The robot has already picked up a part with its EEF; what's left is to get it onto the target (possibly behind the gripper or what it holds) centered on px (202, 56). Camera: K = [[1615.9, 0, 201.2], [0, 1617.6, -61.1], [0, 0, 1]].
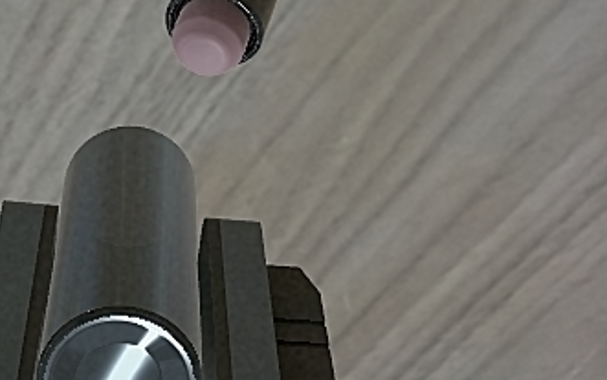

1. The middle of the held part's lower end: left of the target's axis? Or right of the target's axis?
left
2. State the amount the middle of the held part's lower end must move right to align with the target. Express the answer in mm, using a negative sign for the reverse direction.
2.9
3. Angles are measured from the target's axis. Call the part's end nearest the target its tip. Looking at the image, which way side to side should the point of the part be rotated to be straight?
Right
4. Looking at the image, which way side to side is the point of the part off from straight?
Left
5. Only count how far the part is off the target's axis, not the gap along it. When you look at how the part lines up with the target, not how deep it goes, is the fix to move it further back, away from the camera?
No
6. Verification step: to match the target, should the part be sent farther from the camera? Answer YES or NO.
NO
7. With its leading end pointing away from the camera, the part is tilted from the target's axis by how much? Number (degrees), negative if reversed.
27.6
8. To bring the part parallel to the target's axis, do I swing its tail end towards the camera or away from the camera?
away
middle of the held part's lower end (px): [129, 187]
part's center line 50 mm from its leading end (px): [121, 358]
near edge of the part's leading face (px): [148, 128]
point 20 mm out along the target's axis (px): [167, 145]
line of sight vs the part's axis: 22.1°
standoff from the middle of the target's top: 27.9 mm
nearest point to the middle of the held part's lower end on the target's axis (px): [153, 184]
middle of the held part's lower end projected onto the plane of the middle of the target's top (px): [180, 61]
